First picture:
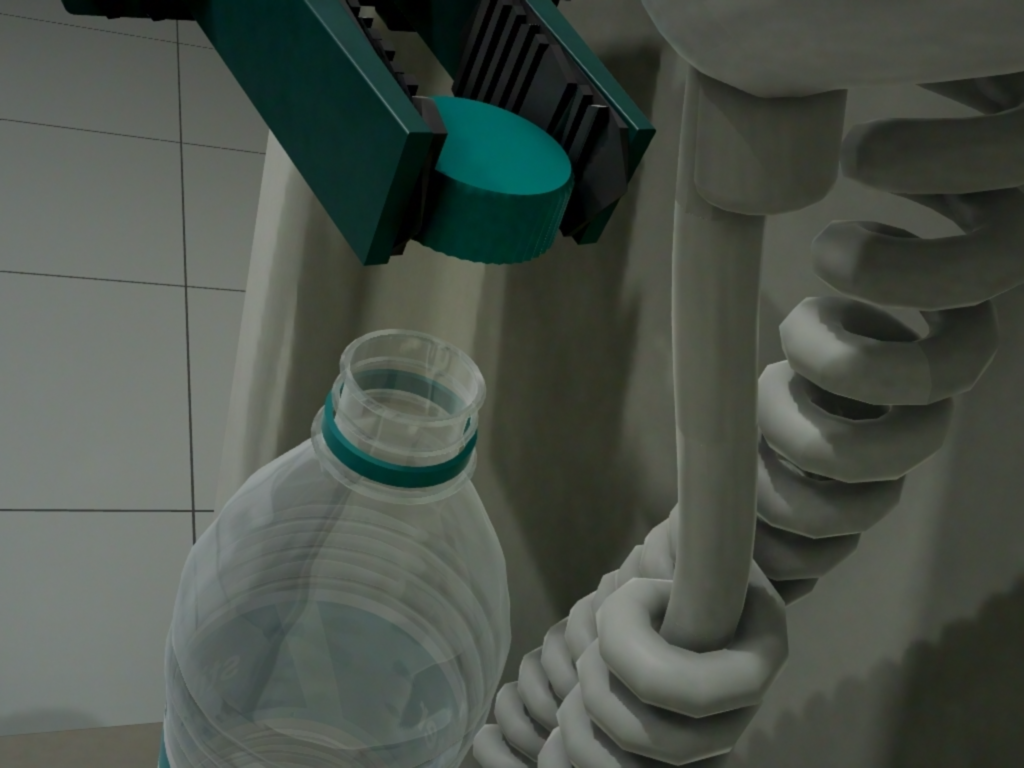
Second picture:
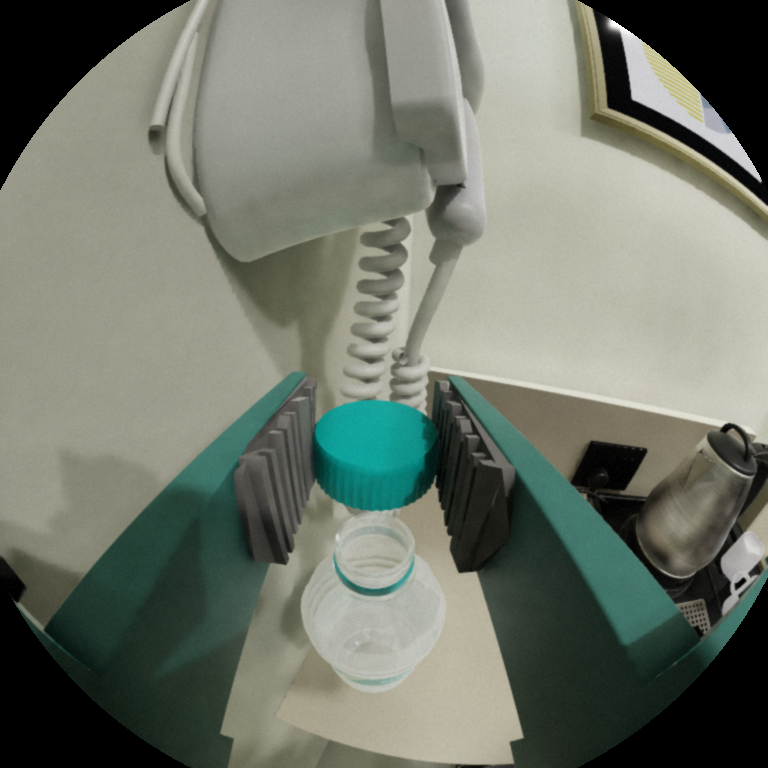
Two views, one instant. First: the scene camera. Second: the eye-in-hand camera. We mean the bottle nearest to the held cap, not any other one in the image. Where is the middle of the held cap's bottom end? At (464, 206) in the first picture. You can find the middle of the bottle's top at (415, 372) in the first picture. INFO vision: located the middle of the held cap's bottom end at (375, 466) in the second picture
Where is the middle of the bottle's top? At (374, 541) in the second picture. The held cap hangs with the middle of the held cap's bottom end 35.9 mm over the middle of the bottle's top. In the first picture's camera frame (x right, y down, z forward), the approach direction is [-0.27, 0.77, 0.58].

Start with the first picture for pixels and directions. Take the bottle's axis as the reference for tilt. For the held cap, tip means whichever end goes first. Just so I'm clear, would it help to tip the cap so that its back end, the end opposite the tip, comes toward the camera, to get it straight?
No
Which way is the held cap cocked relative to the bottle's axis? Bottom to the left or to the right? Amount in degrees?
Left, 1.4 degrees
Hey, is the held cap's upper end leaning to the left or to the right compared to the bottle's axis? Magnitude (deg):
Right, 1.4 degrees
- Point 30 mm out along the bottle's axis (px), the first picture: (453, 235)
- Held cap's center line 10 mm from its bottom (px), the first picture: (480, 153)
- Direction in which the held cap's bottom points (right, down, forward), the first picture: [-0.29, 0.73, 0.61]
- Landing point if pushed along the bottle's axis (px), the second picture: (374, 539)
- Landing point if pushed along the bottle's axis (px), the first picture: (417, 374)
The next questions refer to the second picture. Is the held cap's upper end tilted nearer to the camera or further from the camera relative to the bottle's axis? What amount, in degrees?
Further, 2.9 degrees
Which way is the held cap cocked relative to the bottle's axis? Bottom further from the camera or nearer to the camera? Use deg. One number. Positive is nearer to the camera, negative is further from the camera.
2.9
